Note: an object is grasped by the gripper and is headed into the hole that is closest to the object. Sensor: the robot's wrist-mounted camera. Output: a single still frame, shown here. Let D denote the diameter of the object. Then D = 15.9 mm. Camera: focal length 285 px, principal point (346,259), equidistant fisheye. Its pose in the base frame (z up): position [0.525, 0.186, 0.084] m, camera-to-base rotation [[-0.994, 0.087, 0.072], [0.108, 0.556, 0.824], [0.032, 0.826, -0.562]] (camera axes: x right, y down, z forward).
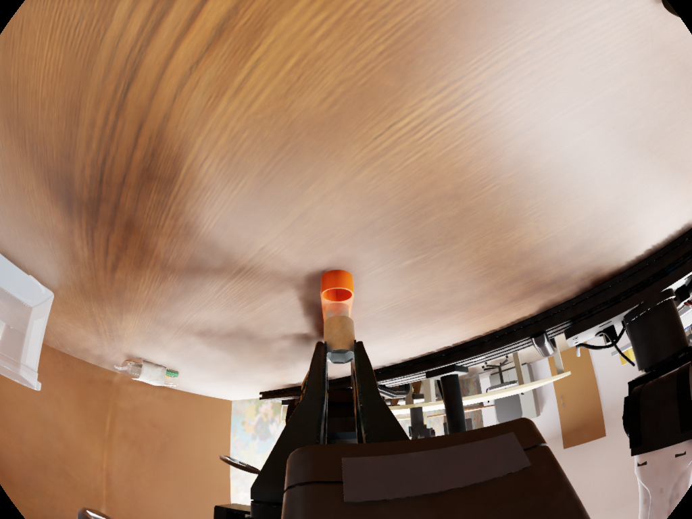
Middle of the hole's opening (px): (337,295)
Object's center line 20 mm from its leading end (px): (340,356)
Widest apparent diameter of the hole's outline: 29 px
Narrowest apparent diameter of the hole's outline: 13 px
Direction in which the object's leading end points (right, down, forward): [-0.05, -0.66, 0.75]
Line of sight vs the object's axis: 54°
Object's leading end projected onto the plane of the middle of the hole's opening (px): (338,295)
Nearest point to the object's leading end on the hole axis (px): (337,323)

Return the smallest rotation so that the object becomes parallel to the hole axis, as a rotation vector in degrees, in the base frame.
[-14, 3, 0]

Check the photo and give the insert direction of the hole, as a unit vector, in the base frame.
[0.00, 0.00, -1.00]

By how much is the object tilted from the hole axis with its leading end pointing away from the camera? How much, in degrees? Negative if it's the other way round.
14

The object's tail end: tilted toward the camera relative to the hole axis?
Yes
